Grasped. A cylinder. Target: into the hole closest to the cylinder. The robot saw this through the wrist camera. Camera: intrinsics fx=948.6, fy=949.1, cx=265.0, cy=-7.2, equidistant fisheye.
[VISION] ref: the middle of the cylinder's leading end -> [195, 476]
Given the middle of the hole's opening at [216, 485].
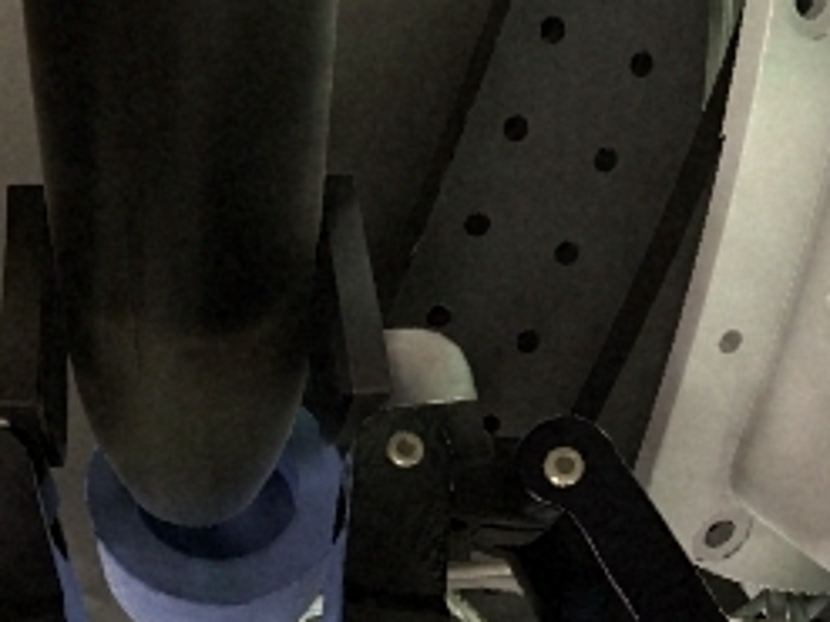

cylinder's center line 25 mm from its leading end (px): [191, 395]
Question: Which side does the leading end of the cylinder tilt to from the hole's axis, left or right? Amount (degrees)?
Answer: 0.8 deg right
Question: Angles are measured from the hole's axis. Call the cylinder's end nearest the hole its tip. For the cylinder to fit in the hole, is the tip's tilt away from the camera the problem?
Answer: No
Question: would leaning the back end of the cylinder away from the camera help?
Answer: no
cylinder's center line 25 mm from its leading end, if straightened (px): [193, 414]
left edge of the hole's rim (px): [132, 484]
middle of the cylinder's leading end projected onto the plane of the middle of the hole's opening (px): [195, 487]
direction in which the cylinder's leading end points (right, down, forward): [-0.03, 0.89, 0.45]
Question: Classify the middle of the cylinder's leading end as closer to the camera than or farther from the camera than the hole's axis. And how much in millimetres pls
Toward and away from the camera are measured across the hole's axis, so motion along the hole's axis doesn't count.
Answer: 0.5 mm closer
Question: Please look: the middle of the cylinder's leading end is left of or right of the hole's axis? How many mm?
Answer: 4.1 mm left
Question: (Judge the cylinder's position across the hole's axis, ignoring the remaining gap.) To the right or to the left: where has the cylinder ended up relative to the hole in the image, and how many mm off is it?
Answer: To the left, 4.1 mm
